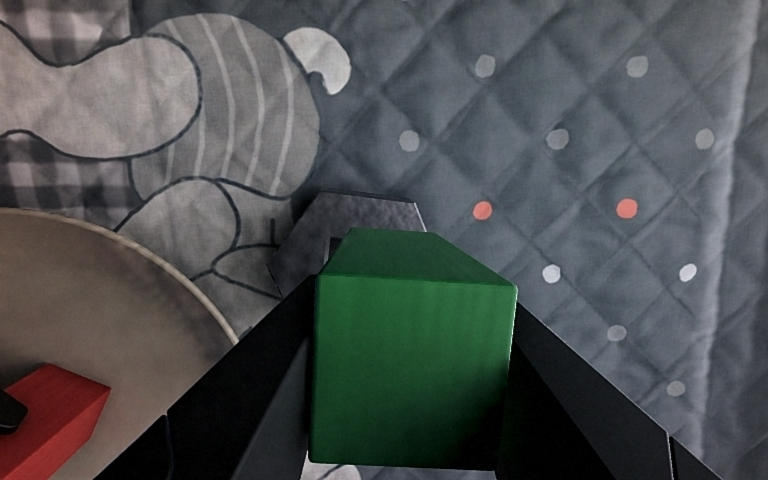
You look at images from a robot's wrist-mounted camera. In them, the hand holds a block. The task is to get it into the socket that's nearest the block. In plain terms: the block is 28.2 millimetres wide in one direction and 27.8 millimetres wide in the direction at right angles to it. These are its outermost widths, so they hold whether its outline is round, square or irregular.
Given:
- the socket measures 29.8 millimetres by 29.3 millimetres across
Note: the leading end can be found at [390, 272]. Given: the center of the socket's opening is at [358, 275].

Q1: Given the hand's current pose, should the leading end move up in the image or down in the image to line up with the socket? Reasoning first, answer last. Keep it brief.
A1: Leading end at [390, 272], socket at [358, 275]
Gap along the axis ≈ 31.7 mm
Pushed straight in, it lands at [386, 252]
Its miss has a component of 23.3 px up in the image
Scale that way ≈ 2.35 px/mm
Offset = 23.3 / 2.35 = 9.9 mm
Answer: Down
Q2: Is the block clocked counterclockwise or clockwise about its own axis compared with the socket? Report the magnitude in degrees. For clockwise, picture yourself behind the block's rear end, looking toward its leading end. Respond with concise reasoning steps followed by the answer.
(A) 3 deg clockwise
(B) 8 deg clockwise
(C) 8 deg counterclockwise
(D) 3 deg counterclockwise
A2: Across its leading end, its midline runs from [347, 270] to [433, 275]
Matched to the socket, that would run from [348, 267] to [432, 277]
So it's rolled about 3° counterclockwise
Answer: D
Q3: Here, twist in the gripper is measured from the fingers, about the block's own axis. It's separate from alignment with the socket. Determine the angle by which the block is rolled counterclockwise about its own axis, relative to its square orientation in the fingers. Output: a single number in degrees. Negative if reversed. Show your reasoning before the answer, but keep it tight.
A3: Across its leading end, its midline runs from [347, 270] to [433, 275]
Square in the fingers, that would run from [347, 270] to [433, 274]
So it's rolled about 1° clockwise
Answer: -1
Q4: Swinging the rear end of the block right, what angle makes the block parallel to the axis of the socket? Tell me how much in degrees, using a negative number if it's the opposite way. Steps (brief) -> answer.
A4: Leading end at [390, 272]
50 mm back along its center line: [401, 330]
If it were straight, that would be at [405, 343]
The difference has a component of 3.8 px left
At about 5.29 px/mm, that's 3.8 / 5.29 = 0.7 mm
Its rear end leans asin(0.7 / 50) = 1° that way, so its leading end points right
Answer: +1
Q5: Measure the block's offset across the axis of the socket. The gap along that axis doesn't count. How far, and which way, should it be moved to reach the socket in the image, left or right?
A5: 11.7 mm left
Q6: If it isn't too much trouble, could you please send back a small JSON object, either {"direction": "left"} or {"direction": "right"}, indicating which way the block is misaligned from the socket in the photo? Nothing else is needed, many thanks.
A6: {"direction": "right"}
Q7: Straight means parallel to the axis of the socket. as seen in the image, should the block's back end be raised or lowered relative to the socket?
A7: it should be lowered.
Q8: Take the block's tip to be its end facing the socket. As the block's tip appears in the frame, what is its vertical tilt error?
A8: Tip tilted down
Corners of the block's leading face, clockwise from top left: [350, 226], [436, 232], [429, 316], [345, 312]
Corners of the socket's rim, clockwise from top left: [326, 236], [398, 244], [388, 313], [319, 305]
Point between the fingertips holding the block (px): [395, 298]
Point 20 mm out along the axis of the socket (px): [356, 290]
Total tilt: 3 deg
